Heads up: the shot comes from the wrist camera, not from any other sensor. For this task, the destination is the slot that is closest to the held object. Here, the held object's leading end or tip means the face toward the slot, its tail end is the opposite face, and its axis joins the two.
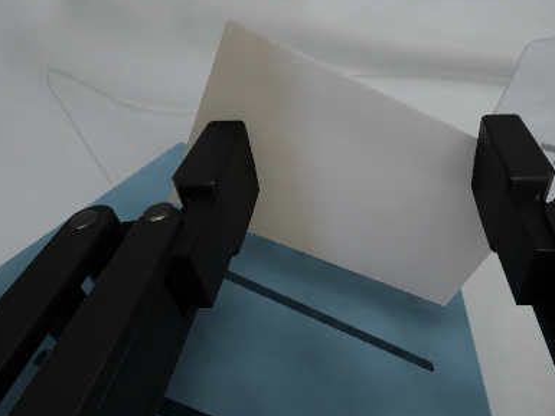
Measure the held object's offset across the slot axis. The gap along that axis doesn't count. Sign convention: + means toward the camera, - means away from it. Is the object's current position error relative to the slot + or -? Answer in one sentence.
The error is -.
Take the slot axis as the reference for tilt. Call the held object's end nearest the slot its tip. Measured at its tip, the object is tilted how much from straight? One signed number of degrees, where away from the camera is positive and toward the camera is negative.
+4°
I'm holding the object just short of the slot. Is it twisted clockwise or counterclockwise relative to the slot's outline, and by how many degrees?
Counterclockwise, 5 degrees.
